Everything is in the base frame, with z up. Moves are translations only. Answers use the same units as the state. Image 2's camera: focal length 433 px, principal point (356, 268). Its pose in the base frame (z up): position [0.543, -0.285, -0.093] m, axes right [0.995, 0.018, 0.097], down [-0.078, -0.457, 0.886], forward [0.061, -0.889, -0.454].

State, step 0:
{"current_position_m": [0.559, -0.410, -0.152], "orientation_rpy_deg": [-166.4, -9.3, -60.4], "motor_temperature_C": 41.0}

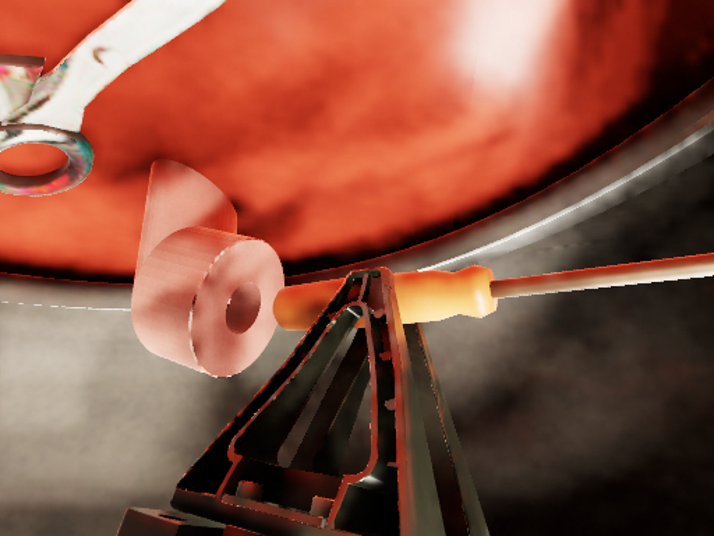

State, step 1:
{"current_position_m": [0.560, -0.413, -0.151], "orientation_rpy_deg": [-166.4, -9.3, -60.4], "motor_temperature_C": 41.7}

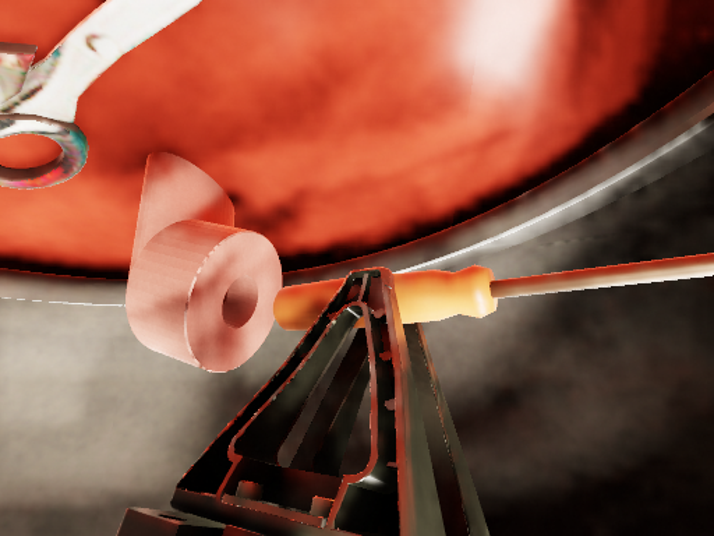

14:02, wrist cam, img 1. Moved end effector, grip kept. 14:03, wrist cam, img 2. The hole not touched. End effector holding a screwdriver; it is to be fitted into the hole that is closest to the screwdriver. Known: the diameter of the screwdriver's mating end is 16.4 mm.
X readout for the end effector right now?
0.560 m
